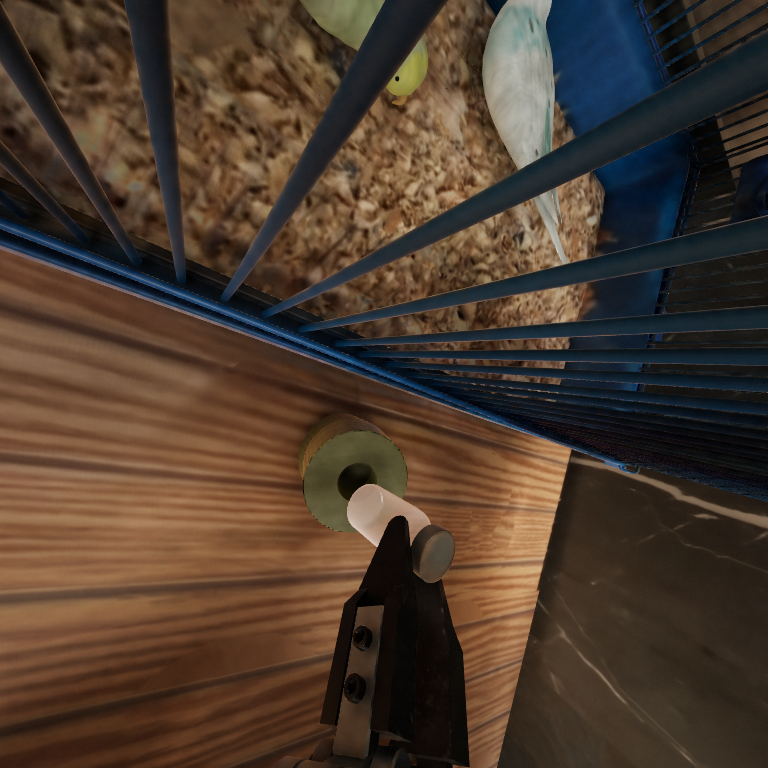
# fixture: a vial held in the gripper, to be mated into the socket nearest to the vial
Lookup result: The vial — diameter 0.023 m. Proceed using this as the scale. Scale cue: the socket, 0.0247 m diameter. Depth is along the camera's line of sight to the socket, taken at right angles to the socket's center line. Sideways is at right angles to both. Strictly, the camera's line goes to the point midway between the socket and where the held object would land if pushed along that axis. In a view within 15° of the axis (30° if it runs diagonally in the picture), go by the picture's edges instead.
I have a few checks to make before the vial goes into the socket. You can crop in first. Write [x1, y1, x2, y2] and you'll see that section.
[290, 390, 510, 610]
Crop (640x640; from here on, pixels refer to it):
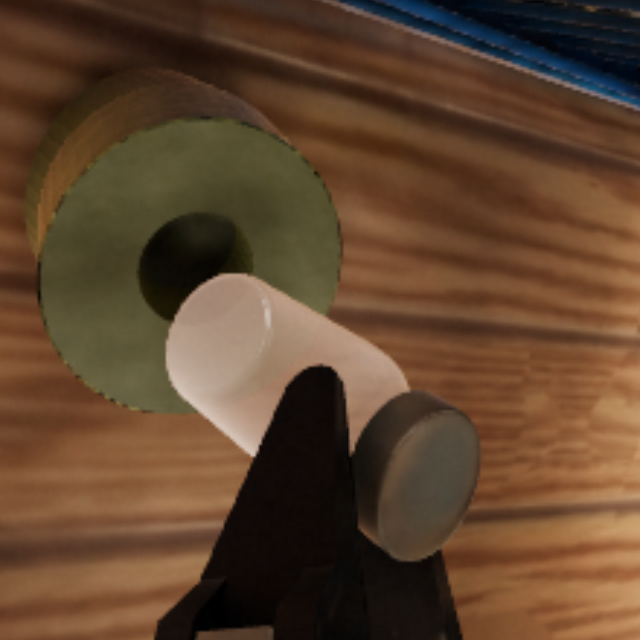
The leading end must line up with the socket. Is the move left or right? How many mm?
right, 0.7 mm
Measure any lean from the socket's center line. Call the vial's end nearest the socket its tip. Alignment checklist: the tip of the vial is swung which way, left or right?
left
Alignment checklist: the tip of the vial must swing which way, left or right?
right
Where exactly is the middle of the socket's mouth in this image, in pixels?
(196, 268)
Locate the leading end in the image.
(218, 334)
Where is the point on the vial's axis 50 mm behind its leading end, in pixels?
(424, 478)
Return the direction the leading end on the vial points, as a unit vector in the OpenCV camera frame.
[-0.59, -0.06, 0.80]
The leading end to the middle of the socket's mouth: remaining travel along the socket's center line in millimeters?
31.2 mm
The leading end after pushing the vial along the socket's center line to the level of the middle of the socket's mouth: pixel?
(190, 263)
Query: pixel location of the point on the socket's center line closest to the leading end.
(225, 341)
